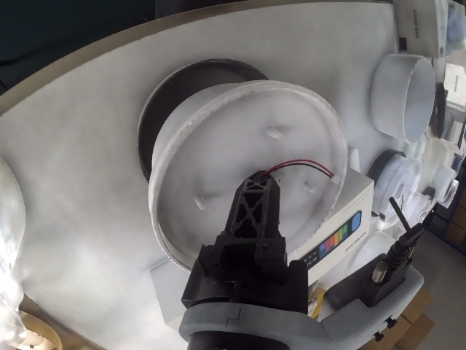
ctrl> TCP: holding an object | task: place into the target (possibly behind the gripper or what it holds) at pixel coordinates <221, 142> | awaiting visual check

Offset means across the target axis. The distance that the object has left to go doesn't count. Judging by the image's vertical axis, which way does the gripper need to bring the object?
Up
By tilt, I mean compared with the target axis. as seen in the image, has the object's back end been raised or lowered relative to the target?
it's been lowered.
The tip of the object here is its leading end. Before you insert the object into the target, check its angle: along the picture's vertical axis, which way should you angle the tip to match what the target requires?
Down
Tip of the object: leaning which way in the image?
Right
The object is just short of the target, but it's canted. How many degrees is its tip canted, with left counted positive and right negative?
-2°
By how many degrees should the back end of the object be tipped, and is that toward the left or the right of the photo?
2°, toward the right.
